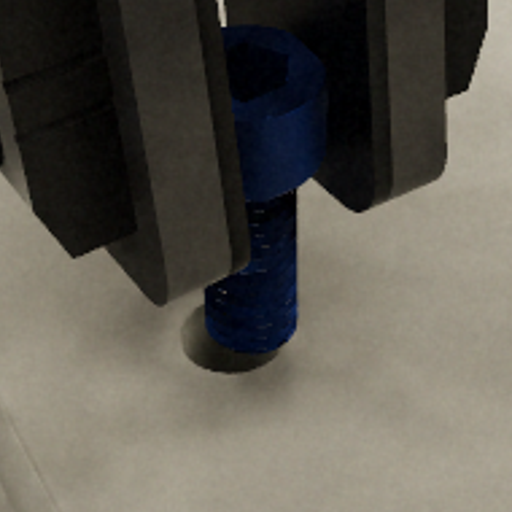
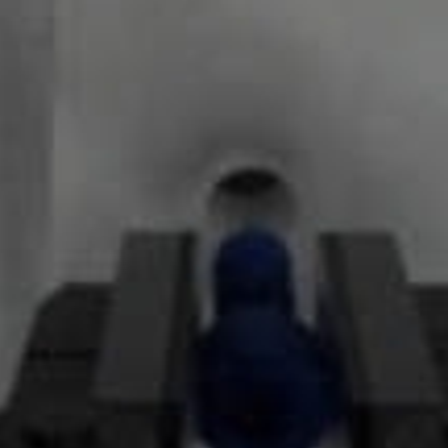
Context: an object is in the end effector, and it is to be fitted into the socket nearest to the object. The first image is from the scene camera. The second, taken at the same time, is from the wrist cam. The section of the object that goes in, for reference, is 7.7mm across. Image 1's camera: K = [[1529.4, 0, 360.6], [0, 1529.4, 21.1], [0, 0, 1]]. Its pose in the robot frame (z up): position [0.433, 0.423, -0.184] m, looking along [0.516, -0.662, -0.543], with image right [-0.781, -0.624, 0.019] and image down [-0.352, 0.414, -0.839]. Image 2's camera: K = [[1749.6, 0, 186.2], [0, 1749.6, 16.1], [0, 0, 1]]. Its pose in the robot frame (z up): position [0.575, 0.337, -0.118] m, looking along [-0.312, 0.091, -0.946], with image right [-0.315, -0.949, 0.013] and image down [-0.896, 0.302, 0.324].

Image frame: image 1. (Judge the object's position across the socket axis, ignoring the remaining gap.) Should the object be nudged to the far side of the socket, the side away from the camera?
Yes

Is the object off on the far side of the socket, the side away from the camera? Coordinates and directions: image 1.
No

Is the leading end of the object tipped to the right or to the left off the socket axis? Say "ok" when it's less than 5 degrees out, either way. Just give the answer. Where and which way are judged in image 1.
ok

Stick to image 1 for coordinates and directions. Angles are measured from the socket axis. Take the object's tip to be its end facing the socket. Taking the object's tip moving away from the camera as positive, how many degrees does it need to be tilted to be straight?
-2°

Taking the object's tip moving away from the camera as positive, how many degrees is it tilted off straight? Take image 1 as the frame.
2°

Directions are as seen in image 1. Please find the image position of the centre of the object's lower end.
[251, 322]

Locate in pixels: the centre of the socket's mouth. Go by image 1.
[232, 332]

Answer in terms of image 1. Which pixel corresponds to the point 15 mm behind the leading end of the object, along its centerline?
[248, 187]

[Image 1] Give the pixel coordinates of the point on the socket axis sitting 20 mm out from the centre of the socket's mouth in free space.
[226, 150]

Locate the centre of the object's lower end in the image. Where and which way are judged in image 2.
[251, 262]

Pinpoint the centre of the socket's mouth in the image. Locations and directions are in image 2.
[251, 211]

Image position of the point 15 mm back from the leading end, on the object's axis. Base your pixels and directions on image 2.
[256, 342]

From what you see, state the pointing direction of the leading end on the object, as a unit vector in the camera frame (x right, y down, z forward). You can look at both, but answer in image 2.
[0.00, -0.35, 0.94]

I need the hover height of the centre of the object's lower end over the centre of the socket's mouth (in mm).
4.3

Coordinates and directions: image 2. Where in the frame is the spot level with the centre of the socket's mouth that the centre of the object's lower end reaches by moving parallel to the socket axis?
[249, 243]

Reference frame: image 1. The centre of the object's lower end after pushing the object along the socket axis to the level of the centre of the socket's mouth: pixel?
[252, 359]
